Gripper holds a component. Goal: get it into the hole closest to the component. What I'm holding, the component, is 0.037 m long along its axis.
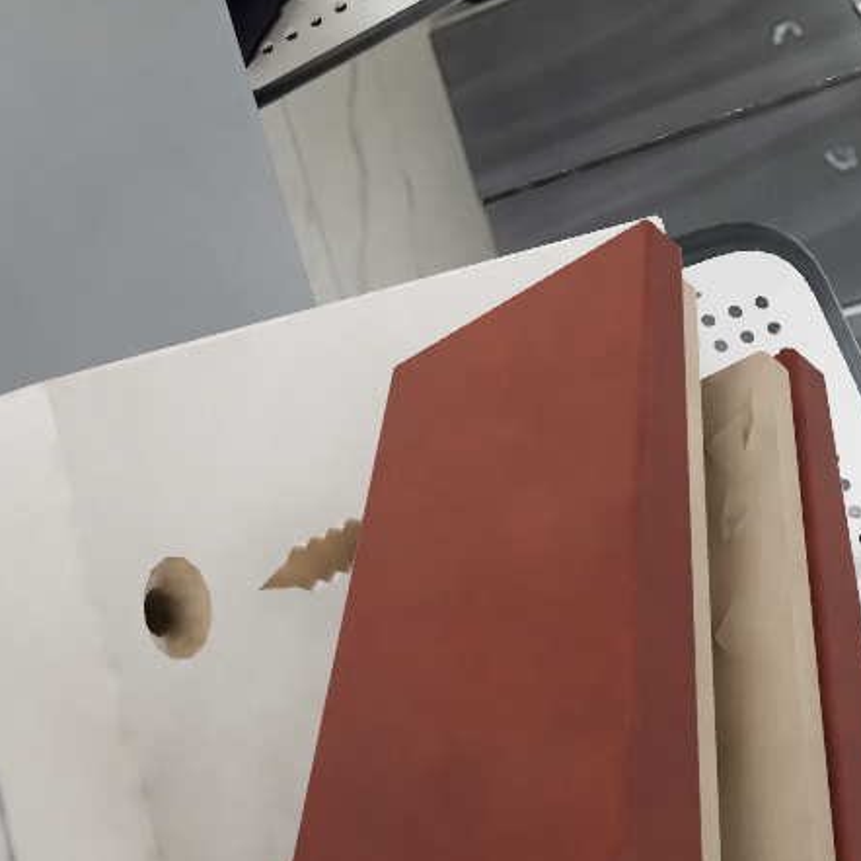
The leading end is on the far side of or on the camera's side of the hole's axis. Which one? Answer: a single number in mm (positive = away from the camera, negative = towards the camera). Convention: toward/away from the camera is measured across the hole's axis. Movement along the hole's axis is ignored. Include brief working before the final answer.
Leading end at (258, 590), hole at (178, 607)
Gap along the axis ≈ 10.7 mm
Pushed straight in, it lands at (155, 613)
Its miss has a component of 23.6 px towards the camera
Scale that way ≈ 9.05 px/mm
Offset = 23.6 / 9.05 = 2.6 mm
Final answer: -2.6

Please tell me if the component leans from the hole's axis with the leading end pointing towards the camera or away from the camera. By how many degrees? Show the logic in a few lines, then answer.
If it were straight, the component would be seen about 49° from end-on
It's seen about 51° from end-on
Its tail end leans 51 - 49 = 2° away from the camera, so its leading end points towards the camera
Final answer: Towards, 2°

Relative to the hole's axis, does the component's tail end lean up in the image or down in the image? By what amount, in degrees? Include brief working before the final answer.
Leading end at (258, 590)
10 mm back along its center line: (358, 541)
If it were straight, that would be at (362, 566)
The difference has a component of 24.9 px up in the image
At about 14.76 px/mm, that's 24.9 / 14.76 = 1.7 mm
Its tail end leans asin(1.7 / 10) = 10° that way, so its leading end points down in the image
Final answer: Up, 10°
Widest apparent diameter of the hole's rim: 88 px
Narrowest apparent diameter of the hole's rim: 57 px
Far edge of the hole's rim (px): (206, 601)
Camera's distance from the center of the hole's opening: 15.1 cm
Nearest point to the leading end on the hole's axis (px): (280, 584)
